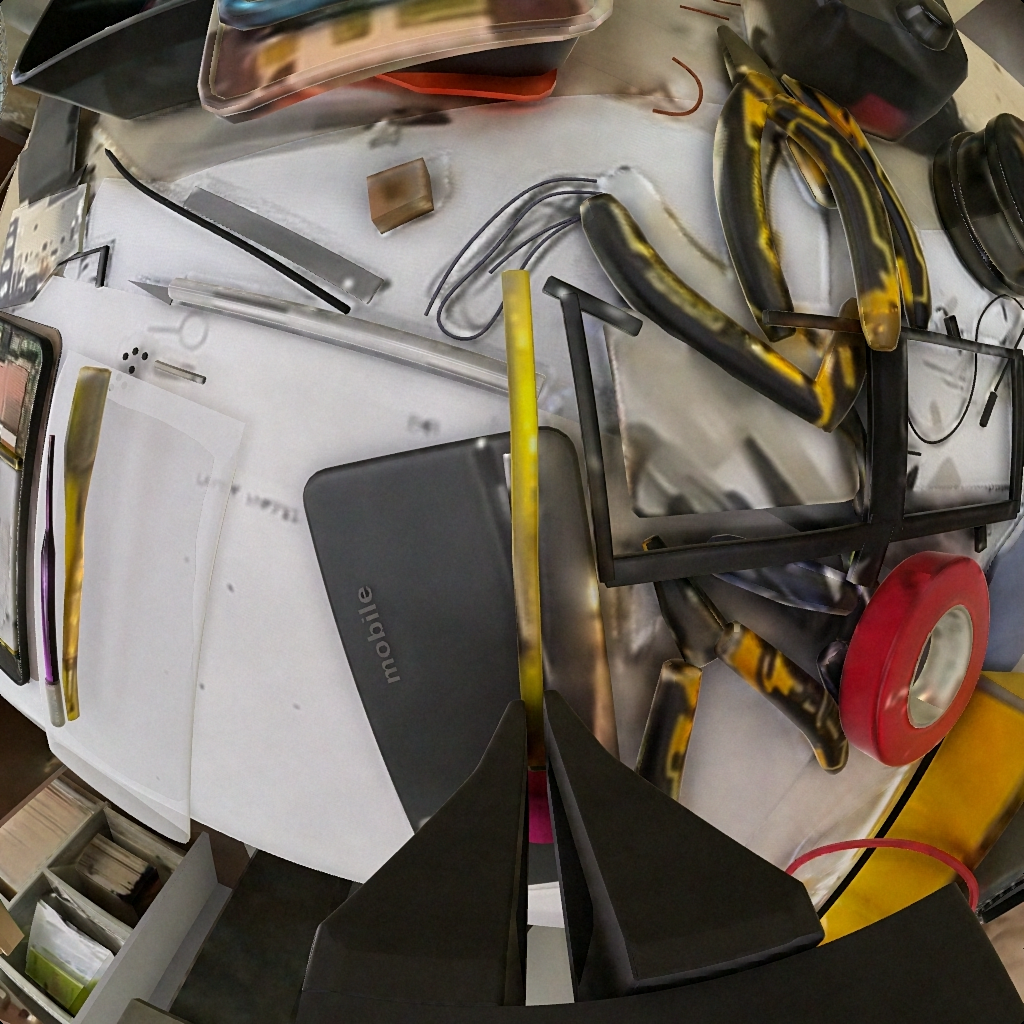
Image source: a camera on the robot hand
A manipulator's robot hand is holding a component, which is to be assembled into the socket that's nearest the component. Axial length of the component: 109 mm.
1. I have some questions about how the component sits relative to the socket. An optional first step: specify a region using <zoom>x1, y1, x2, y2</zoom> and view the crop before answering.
<zoom>470, 680, 600, 810</zoom>
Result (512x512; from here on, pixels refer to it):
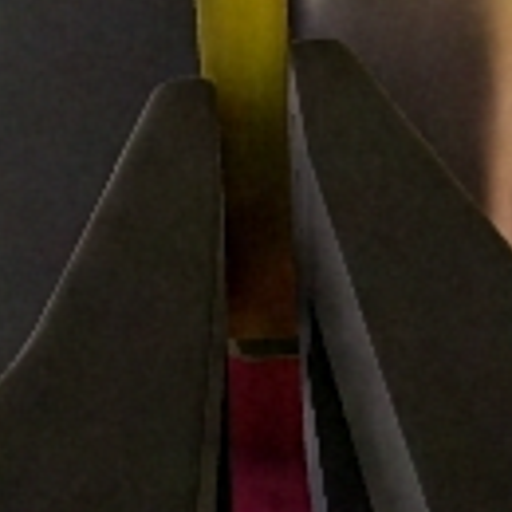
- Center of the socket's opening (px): (286, 337)
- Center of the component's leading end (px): (261, 329)
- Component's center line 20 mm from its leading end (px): (253, 83)
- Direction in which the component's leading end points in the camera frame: [0.05, 0.96, 0.27]

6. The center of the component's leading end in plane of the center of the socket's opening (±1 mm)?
Yes
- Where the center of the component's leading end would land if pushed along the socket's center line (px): (261, 333)

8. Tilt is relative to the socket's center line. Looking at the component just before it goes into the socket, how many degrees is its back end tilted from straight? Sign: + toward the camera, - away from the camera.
+5.7°

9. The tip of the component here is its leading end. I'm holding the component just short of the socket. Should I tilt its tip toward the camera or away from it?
Toward the camera.

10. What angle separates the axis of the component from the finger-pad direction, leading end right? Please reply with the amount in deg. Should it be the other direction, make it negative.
0.3

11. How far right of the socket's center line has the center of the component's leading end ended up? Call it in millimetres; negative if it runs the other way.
-1.6

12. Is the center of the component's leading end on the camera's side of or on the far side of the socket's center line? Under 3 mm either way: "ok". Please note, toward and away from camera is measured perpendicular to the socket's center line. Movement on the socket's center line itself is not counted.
ok

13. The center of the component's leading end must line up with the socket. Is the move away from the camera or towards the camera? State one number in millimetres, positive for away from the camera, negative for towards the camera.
-0.5
